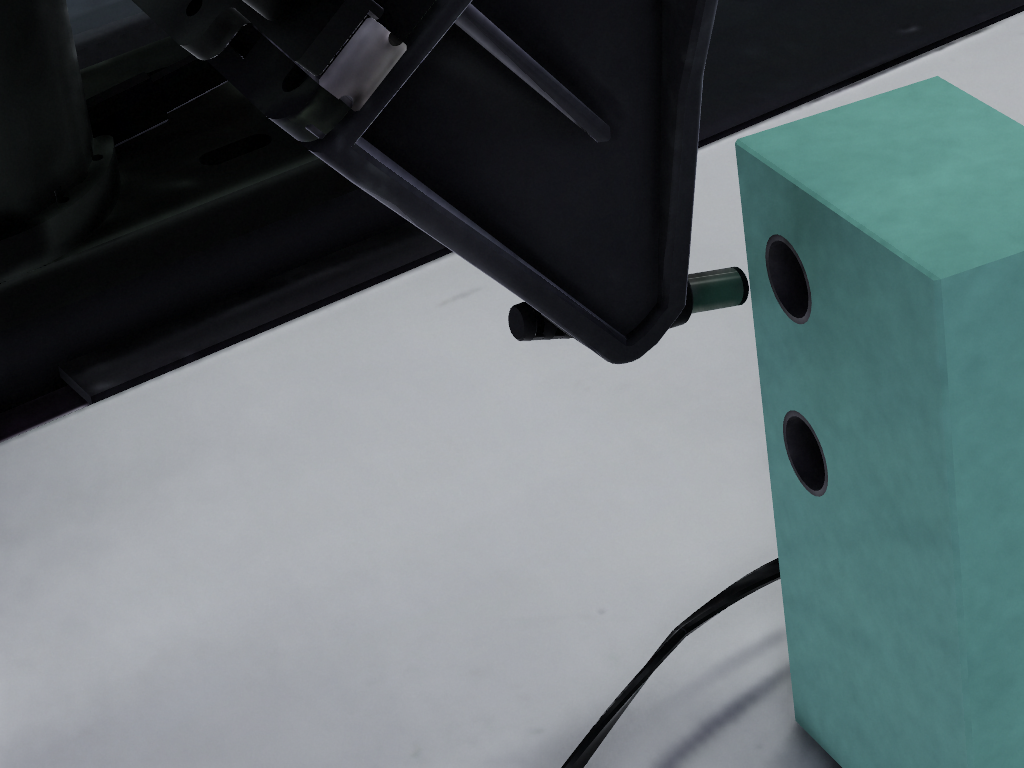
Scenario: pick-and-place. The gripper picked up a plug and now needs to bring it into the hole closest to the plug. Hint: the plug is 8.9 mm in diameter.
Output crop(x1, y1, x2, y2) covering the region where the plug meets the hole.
crop(640, 170, 810, 340)
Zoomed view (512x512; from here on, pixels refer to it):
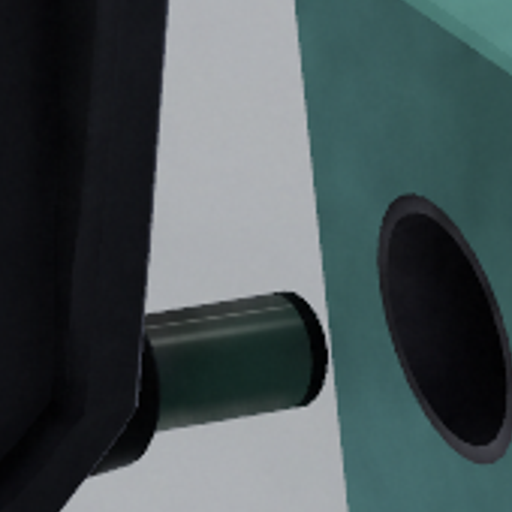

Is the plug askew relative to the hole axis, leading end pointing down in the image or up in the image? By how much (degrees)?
Down, 7°

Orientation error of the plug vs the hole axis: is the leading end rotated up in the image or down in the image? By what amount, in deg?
Down, 7°

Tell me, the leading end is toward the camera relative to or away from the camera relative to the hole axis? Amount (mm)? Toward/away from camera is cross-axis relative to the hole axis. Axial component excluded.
Away, 3.6 mm

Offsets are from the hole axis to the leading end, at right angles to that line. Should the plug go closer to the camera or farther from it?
Closer

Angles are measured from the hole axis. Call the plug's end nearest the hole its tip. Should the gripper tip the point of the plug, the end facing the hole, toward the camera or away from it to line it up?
Toward the camera
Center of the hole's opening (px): (446, 329)
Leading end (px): (299, 347)
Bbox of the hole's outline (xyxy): [386, 212, 507, 446]
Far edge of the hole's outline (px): (400, 344)
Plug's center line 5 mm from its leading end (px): (209, 363)
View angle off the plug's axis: 58°
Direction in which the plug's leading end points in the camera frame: [0.87, -0.16, 0.46]
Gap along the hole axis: 5.8 mm
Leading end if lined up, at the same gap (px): (337, 365)
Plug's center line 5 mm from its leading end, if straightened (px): (205, 379)
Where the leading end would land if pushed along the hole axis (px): (407, 311)
